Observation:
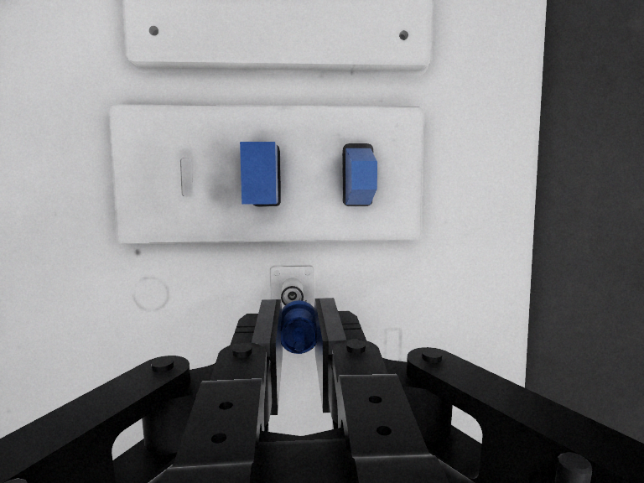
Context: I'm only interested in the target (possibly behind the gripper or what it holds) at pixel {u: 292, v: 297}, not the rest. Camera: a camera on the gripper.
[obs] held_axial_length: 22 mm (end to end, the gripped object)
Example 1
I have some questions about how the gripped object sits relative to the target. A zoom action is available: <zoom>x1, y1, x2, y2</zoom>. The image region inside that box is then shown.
<zoom>250, 280, 360, 390</zoom>
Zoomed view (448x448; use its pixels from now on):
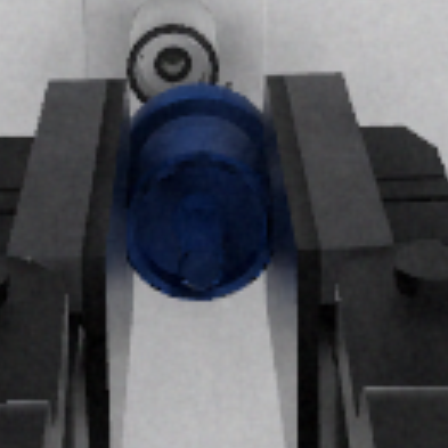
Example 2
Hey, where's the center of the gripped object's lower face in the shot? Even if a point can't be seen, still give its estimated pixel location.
[197, 156]
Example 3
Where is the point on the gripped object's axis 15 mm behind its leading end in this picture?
[199, 228]
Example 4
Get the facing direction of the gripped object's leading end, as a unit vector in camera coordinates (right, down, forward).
[-0.06, -0.22, 0.97]
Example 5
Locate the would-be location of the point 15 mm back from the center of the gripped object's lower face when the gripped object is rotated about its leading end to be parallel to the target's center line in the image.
[199, 211]
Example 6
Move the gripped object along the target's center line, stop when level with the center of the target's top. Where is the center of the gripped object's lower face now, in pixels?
[197, 145]
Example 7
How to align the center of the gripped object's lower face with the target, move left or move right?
left
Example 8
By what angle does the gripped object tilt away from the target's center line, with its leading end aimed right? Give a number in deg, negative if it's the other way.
0
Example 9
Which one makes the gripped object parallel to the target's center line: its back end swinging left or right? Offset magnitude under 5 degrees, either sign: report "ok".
ok
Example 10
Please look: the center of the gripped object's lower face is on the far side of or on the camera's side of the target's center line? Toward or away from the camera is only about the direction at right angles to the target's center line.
far side
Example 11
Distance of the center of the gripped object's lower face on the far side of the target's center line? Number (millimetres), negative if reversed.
7
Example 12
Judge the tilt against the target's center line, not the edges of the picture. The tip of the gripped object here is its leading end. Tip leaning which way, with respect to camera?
Toward the camera.
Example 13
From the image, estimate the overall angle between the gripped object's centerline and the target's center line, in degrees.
6
